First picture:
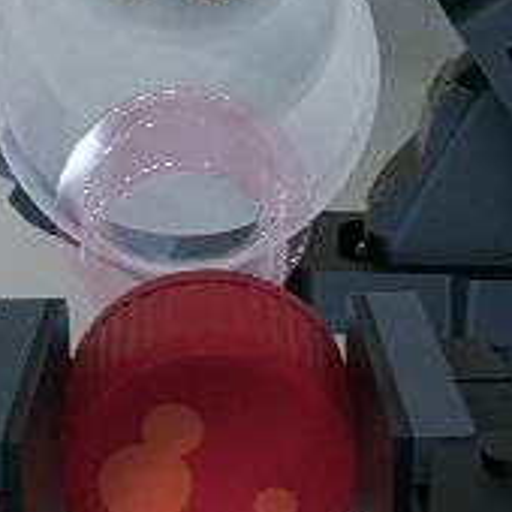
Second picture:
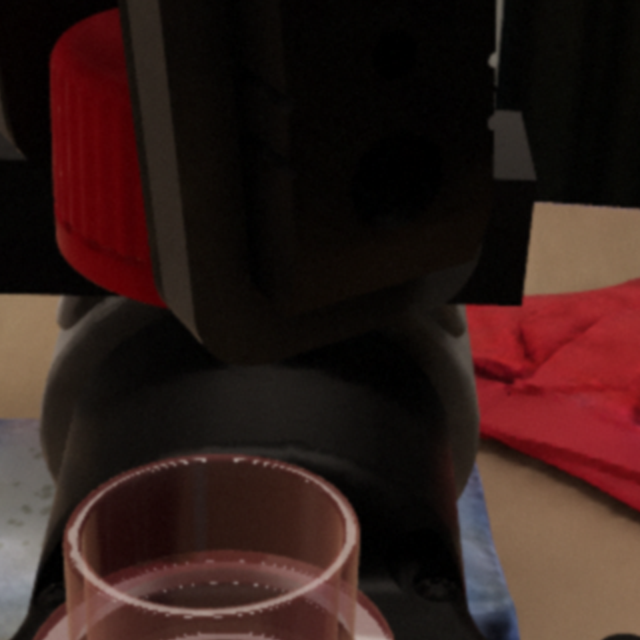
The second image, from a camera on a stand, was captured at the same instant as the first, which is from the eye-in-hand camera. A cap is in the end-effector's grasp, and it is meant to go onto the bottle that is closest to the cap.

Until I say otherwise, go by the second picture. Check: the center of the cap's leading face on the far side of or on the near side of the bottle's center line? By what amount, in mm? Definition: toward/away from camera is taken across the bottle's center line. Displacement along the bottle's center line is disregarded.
Far side, 3.5 mm
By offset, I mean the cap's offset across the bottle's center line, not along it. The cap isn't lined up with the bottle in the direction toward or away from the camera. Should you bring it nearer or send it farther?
Nearer
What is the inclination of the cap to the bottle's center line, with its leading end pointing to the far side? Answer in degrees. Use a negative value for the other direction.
0.7
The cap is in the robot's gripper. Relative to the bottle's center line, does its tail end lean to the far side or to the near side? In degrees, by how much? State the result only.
Near side, 0.7 degrees
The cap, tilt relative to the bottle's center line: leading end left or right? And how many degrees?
Left, 0.7 degrees
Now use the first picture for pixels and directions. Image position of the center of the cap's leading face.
(207,396)
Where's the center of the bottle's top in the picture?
(183,258)
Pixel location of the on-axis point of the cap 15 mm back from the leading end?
(210,473)
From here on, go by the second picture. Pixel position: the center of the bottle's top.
(215,526)
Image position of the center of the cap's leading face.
(250,235)
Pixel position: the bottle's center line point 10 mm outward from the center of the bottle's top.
(213,427)
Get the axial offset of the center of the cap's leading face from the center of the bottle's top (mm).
25.9 mm
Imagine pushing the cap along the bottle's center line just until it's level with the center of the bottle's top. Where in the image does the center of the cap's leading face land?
(252,503)
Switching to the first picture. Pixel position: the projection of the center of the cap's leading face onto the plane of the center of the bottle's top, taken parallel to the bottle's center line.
(199,290)
